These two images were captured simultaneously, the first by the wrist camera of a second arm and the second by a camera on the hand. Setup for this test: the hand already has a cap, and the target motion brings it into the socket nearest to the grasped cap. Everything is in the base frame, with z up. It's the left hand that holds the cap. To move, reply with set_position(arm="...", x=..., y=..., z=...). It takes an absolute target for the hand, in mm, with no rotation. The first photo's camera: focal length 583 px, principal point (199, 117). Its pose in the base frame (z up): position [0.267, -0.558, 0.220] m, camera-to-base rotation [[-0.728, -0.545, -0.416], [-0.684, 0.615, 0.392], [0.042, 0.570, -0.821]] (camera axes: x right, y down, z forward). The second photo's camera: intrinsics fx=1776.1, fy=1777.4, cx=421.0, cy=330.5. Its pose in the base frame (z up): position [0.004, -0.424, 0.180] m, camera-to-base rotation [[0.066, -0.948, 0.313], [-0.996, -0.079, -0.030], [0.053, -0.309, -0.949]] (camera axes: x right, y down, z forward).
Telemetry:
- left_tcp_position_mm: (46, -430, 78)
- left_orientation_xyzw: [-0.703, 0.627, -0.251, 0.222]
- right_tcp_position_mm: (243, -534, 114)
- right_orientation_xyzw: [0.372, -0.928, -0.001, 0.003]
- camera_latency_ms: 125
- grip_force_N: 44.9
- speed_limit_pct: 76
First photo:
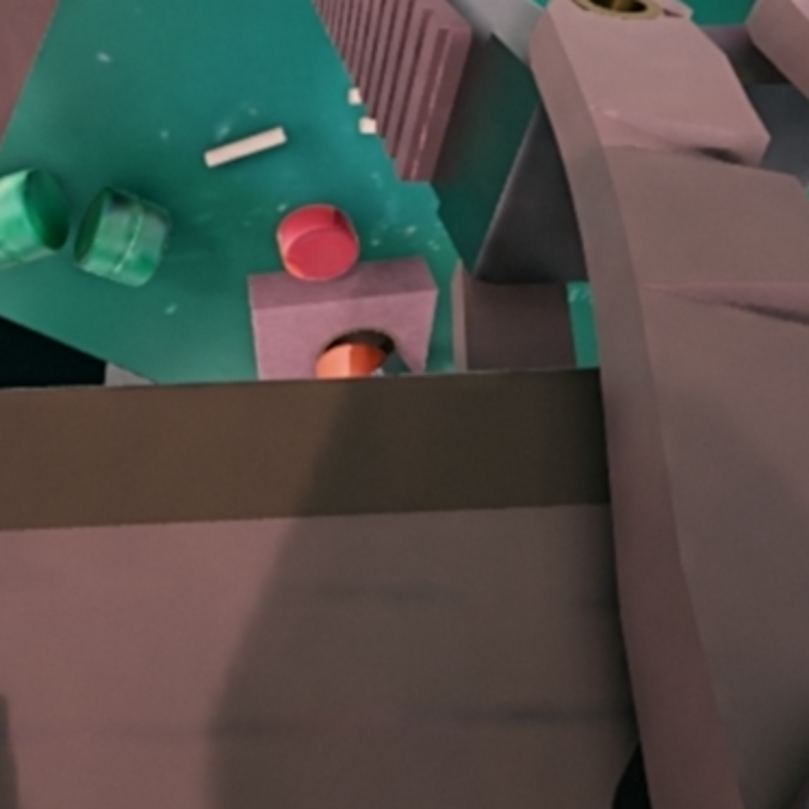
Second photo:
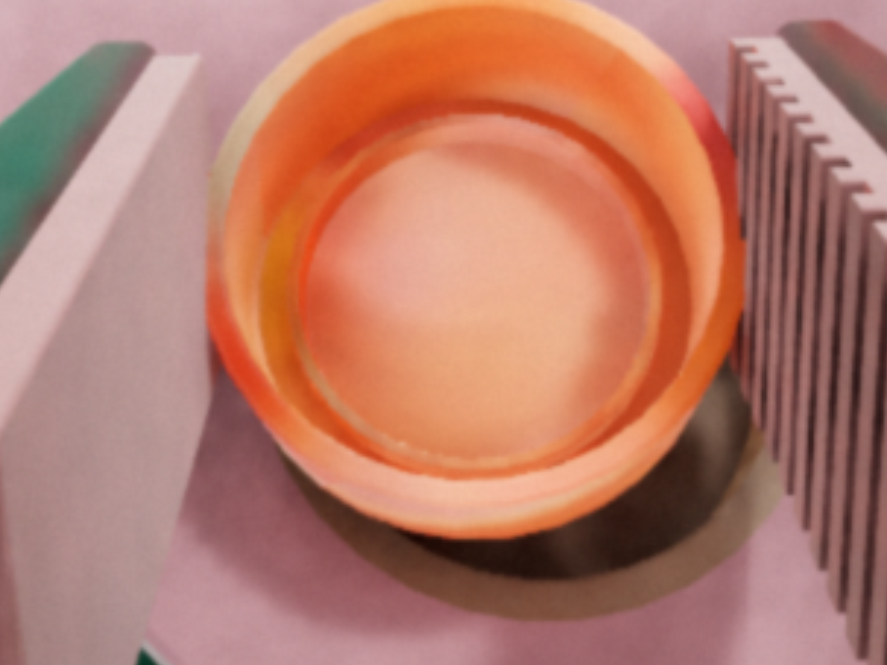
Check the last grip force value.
44.9 N
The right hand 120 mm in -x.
set_position(arm="right", x=123, y=-534, z=114)
